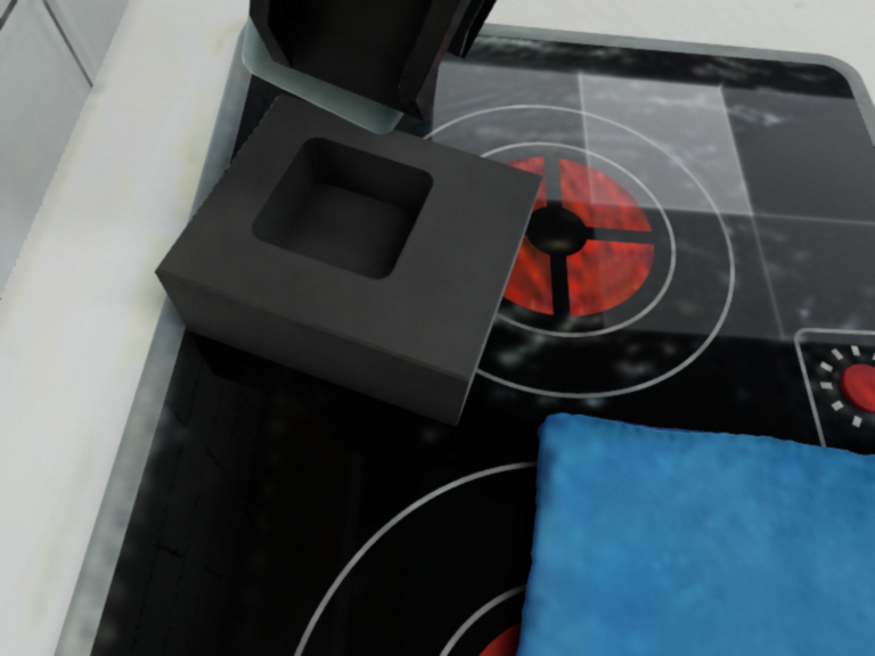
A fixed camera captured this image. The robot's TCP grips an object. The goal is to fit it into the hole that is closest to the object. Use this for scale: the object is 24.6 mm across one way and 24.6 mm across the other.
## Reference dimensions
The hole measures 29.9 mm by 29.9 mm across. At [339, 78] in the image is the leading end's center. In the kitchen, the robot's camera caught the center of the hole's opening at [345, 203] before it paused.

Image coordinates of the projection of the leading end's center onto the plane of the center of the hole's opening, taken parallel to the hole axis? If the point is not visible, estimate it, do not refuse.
[348, 205]
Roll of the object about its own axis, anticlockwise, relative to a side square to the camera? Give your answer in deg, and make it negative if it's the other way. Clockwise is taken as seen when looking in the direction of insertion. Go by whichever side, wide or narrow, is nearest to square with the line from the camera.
-13
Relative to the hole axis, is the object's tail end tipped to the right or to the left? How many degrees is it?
right, 18°
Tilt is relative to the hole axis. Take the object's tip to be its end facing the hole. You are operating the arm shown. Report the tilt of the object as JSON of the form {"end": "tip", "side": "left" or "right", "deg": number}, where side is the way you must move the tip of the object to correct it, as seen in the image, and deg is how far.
{"end": "tip", "side": "right", "deg": 18}
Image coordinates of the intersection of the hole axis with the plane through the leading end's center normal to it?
[335, 77]
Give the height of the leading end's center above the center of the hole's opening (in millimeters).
31.5 mm
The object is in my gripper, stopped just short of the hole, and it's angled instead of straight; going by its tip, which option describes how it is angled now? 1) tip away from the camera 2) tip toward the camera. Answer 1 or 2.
2
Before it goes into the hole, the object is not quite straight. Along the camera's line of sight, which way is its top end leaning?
Away from the camera
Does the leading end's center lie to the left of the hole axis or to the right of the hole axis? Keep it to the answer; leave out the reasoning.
right
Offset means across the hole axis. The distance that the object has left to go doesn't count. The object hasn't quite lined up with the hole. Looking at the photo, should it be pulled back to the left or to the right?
It should be pulled back to the left.
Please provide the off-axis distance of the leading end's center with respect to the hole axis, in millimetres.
0.7 mm
